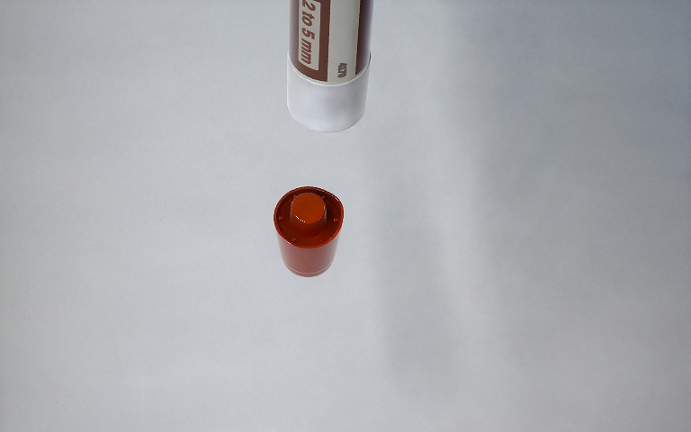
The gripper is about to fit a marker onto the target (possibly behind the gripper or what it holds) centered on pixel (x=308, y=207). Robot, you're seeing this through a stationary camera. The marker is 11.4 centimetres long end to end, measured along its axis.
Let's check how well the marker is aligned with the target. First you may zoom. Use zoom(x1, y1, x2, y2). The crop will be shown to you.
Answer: zoom(130, 40, 460, 370)
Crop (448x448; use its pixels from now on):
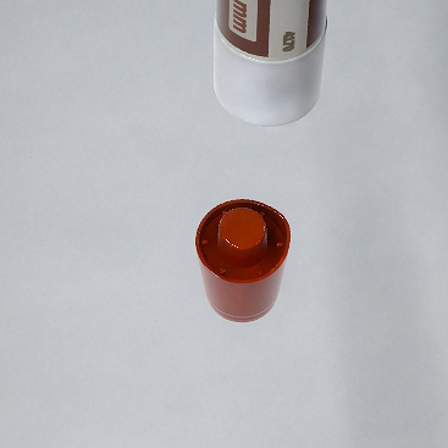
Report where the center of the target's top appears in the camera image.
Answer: (242, 227)
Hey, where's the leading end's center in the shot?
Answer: (267, 84)
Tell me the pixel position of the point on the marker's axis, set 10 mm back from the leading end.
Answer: (269, 45)
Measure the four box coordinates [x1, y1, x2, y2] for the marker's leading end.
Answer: [213, 42, 322, 127]
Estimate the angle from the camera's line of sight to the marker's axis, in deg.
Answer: 39
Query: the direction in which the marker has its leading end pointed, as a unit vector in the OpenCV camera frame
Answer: [-0.04, 0.56, 0.83]
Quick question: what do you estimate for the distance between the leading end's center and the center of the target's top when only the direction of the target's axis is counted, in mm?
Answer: 59
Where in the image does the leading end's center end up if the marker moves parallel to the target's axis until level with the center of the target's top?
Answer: (263, 245)
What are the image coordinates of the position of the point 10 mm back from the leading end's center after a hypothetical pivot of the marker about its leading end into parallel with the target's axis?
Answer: (268, 52)
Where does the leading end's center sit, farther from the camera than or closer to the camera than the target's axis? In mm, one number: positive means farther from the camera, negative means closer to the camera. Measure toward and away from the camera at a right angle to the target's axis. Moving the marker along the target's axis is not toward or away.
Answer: -4
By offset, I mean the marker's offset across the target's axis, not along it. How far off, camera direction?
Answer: 4 mm too close to the camera.
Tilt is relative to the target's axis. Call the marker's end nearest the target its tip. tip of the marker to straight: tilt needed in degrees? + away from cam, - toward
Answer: +8°
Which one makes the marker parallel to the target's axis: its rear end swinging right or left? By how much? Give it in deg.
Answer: 1° left
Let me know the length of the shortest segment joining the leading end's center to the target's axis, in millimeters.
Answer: 6
